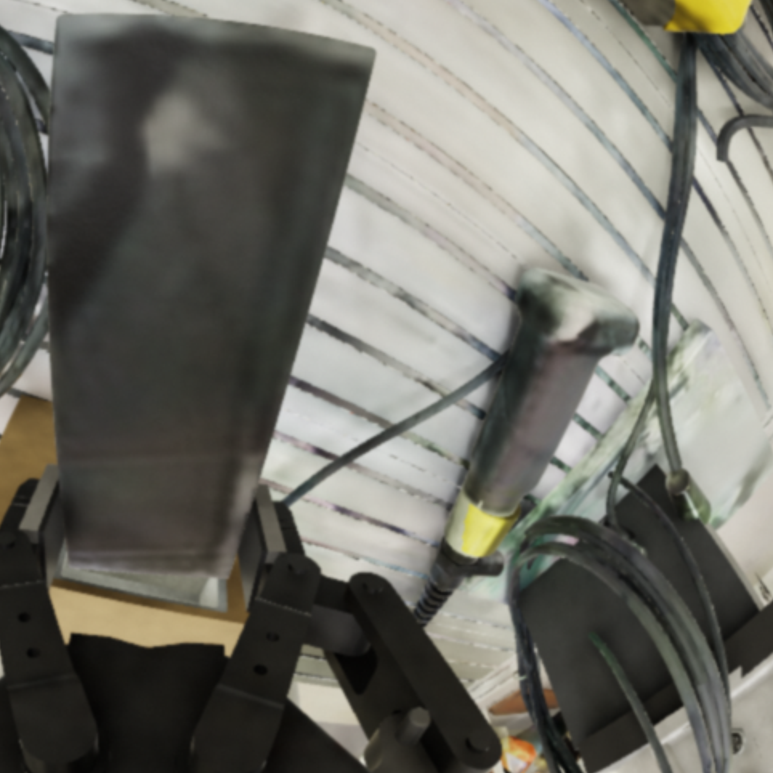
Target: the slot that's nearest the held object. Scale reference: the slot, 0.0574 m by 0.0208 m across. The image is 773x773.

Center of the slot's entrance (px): (143, 570)
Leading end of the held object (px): (150, 552)
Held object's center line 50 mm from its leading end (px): (155, 447)
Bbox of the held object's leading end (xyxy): [68, 525, 229, 580]
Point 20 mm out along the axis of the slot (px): (157, 535)
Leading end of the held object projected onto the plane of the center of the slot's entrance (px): (142, 571)

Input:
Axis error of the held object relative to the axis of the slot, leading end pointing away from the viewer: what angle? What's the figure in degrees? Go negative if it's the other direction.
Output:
8

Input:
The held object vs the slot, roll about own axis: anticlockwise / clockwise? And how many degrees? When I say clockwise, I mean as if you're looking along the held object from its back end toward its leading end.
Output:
Anticlockwise, 1°

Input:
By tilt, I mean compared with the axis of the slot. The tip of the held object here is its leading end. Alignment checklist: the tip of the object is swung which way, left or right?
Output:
right
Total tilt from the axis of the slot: 14°
